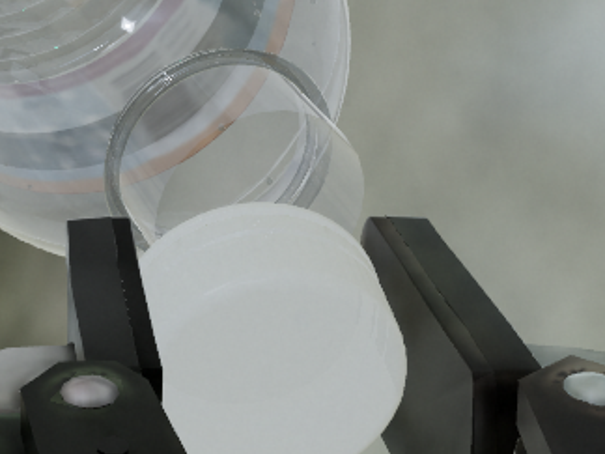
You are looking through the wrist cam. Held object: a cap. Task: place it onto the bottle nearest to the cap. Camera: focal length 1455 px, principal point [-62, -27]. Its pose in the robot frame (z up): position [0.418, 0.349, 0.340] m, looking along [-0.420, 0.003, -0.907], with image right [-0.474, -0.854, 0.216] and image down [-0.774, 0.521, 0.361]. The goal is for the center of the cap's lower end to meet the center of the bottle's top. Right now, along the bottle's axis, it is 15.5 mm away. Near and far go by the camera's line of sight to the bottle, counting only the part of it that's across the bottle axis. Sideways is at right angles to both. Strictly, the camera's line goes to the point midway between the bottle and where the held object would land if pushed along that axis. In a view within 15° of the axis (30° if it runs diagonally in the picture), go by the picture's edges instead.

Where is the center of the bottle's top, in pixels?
[223, 162]
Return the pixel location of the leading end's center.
[247, 313]
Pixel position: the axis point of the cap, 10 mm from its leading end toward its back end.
[268, 373]
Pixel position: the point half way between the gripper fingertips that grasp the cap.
[238, 299]
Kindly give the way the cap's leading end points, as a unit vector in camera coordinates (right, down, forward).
[-0.02, -0.41, 0.91]
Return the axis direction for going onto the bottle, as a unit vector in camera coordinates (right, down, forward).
[-0.22, -0.36, 0.91]
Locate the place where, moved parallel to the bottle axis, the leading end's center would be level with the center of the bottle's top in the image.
[194, 238]
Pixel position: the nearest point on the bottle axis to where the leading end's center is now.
[280, 231]
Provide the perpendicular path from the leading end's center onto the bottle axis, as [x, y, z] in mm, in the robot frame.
[7.2, -7.4, 0.0]
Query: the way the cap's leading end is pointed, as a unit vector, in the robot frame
[-0.06, -0.19, -0.98]
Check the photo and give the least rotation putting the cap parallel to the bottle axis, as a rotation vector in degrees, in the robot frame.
[11, -3, 0]
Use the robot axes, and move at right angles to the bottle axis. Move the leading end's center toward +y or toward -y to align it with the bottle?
-y
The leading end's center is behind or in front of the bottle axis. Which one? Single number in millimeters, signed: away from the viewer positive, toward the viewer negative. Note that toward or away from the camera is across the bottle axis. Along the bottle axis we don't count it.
6.3
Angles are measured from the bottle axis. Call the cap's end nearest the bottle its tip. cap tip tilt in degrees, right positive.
11
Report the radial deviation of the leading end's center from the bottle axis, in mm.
10.3
